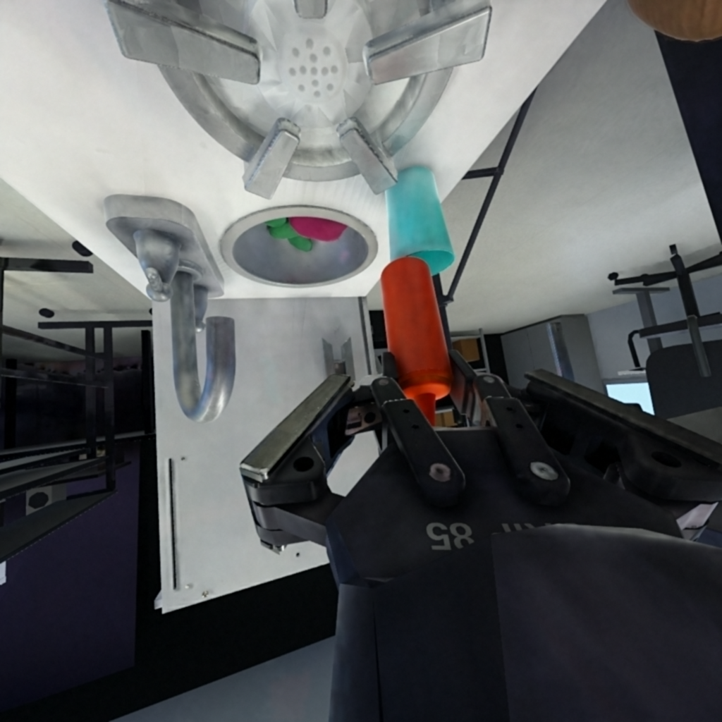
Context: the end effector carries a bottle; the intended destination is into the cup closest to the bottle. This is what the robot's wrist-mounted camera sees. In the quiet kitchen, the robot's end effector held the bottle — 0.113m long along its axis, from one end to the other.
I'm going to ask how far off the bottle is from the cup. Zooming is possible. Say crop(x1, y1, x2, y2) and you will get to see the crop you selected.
crop(270, 170, 540, 440)
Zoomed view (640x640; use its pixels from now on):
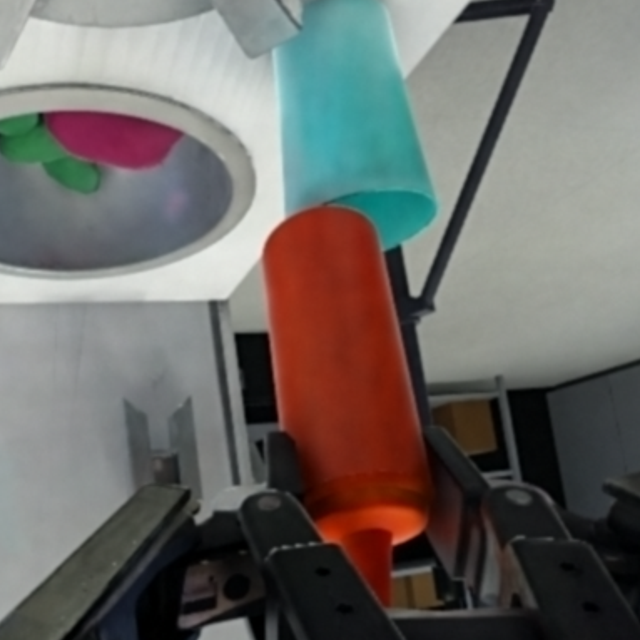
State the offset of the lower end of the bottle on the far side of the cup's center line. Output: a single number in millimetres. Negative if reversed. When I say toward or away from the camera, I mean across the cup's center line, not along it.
-13.1
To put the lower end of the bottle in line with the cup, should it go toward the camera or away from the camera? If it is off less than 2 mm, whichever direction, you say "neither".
away
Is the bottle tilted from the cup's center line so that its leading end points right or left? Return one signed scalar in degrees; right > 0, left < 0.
-1
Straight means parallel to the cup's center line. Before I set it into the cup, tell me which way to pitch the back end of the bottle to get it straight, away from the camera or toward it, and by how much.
Away from the camera by 23°
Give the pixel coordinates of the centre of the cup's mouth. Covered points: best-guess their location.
[360, 228]
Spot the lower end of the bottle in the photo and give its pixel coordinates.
[319, 250]
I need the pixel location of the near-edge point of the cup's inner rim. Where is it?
[357, 194]
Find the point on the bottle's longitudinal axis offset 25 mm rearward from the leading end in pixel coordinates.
[329, 313]
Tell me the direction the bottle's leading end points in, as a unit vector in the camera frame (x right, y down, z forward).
[-0.04, -0.88, 0.48]
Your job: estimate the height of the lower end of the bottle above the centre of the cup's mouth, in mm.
9.6
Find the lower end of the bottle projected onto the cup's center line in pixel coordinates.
[364, 256]
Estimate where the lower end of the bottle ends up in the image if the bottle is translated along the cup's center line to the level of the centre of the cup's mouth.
[314, 220]
